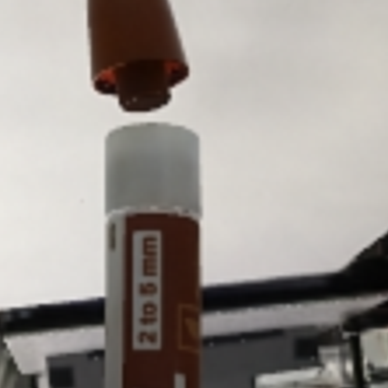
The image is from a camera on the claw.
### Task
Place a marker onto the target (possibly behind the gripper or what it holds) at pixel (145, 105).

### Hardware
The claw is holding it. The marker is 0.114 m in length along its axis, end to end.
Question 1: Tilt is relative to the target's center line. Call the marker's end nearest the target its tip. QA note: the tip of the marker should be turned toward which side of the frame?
Left
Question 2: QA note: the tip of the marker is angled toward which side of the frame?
Right
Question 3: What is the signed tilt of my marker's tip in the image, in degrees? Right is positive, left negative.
8°
